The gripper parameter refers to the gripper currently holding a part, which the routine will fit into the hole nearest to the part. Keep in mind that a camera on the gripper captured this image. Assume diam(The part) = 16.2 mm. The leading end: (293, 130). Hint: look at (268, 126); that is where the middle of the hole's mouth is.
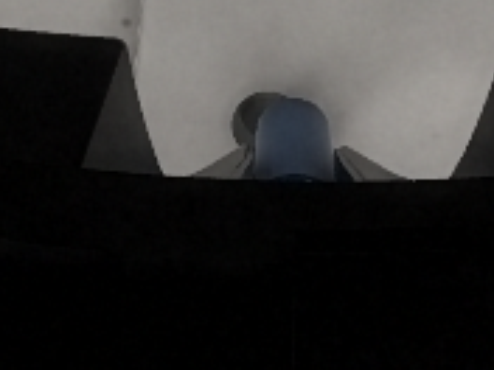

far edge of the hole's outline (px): (259, 159)
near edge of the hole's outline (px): (277, 92)
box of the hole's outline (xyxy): [231, 91, 305, 160]
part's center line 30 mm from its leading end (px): (293, 176)
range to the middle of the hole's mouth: 19.8 cm
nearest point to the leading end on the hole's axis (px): (267, 129)
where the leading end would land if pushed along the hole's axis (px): (293, 128)
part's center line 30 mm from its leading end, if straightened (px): (283, 175)
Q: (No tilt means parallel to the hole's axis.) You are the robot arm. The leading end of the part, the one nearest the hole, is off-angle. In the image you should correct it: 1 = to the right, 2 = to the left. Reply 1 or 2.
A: 1
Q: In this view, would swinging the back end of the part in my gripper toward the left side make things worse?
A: No
